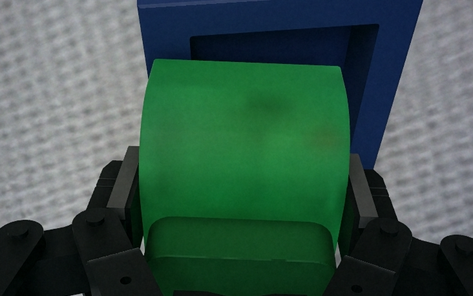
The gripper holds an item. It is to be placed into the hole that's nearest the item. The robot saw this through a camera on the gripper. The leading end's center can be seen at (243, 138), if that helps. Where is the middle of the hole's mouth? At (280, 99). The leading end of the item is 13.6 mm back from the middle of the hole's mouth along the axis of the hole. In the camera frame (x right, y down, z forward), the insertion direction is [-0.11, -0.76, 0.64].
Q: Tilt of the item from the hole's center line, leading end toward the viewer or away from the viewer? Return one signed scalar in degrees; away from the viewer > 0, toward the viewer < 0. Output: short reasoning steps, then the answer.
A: If it were straight, the item would be seen about 49° from end-on
It's seen about 36° from end-on
Its back end leans 49 - 36 = 13° toward the viewer, so its leading end points away from the viewer
=> +13
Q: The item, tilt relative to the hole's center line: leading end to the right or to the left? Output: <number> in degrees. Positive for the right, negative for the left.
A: +6
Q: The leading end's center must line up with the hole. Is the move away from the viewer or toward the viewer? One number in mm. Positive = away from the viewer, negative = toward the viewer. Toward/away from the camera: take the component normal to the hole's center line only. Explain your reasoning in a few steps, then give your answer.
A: Leading end at (243, 138), hole at (280, 99)
Gap along the axis ≈ 13.6 mm
Pushed straight in, it lands at (239, 111)
Its miss has a component of 4.1 px away from the viewer
Scale that way ≈ 1.86 px/mm
Offset = 4.1 / 1.86 = 2.2 mm
=> -2.2
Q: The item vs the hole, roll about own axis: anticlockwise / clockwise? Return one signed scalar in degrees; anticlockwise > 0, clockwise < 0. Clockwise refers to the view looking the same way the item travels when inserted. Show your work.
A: Across its leading end, its midline runs from (158, 134) to (328, 141)
Matched to the hole, that would run from (158, 137) to (329, 139)
So it's rolled about 2° clockwise
=> -2
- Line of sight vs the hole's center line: 46 deg
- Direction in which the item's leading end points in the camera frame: [0.02, -0.61, 0.79]
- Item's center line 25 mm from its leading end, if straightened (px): (252, 193)
